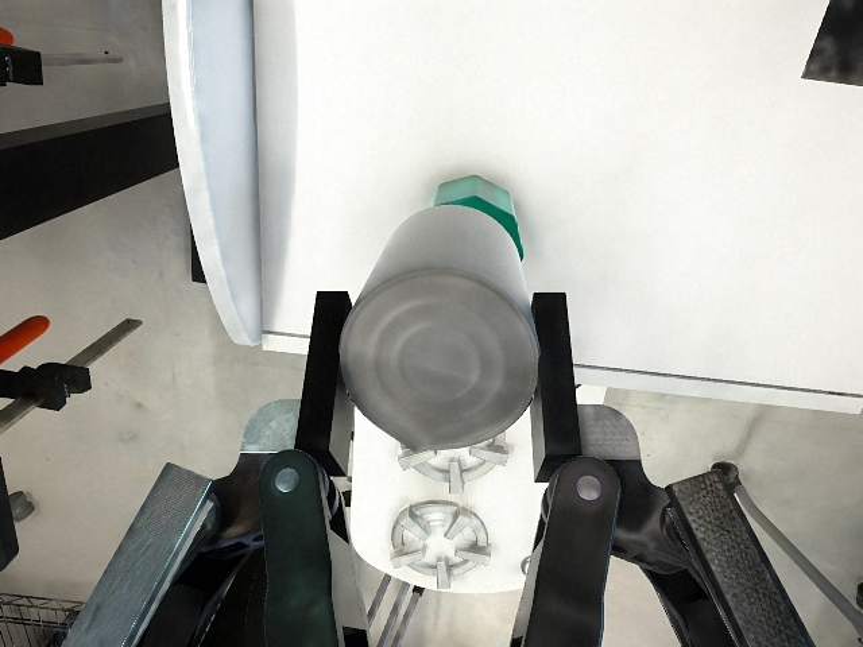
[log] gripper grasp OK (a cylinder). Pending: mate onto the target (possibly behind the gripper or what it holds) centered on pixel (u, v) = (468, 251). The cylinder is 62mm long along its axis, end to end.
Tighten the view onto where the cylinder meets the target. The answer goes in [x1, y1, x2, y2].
[330, 40, 710, 420]
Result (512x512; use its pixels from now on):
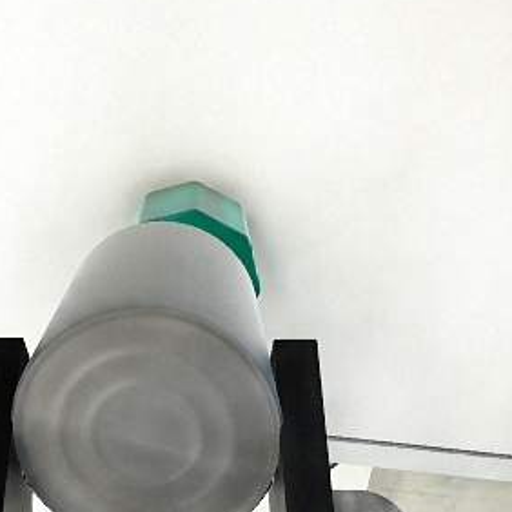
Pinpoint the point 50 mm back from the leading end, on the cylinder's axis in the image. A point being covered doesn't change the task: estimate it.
x=149, y=407
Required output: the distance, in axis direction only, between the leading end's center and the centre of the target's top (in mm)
39.8 mm
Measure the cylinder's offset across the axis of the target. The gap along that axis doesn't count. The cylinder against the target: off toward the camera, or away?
toward the camera
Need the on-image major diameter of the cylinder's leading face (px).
189 px
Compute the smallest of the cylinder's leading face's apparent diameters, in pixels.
179 px
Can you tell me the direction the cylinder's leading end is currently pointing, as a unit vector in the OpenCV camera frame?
[0.07, -0.39, 0.92]
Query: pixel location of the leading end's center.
x=161, y=314
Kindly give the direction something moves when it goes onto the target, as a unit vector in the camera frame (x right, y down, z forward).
[0.07, -0.42, 0.91]
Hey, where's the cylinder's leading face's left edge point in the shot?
x=67, y=307
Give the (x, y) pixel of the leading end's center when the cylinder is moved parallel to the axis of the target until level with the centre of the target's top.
x=167, y=264
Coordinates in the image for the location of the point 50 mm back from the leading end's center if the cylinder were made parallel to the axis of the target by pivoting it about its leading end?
x=150, y=414
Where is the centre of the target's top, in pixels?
x=186, y=284
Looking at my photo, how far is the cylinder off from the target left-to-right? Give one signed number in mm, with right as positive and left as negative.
-5.5 mm
